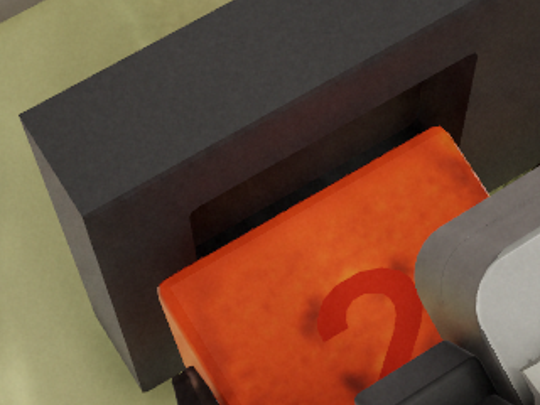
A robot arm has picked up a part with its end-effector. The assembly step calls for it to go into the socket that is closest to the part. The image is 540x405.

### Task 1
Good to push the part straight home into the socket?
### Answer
No. Swing the part's rear end 2.1 degrees towards the camera, pivoting on its leading end. Turn it 2.5 degrees clockwise, as seen from its rear end. Move the part 11.5 mm right and 7.6 mm away from the camera. Then guide it straight in.
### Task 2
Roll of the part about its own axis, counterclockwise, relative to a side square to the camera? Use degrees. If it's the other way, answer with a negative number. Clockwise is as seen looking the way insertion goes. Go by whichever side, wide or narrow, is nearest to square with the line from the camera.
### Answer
-7.7
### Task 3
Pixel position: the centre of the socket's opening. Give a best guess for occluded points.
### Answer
(334, 192)
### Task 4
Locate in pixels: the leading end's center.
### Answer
(301, 246)
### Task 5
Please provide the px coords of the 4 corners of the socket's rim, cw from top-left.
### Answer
(188, 212), (479, 49), (453, 176), (207, 318)
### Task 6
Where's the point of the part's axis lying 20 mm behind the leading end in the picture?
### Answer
(354, 329)
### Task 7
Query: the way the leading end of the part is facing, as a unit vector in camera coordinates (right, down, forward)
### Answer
[-0.53, -0.83, 0.17]
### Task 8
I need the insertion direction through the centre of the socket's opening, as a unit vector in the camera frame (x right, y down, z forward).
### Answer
[-0.54, -0.81, 0.21]
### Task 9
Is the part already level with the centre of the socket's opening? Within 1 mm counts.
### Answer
No
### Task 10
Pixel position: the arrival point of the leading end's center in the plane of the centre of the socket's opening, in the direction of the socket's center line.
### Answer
(280, 213)
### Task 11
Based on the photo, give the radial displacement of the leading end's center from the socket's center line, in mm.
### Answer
13.7
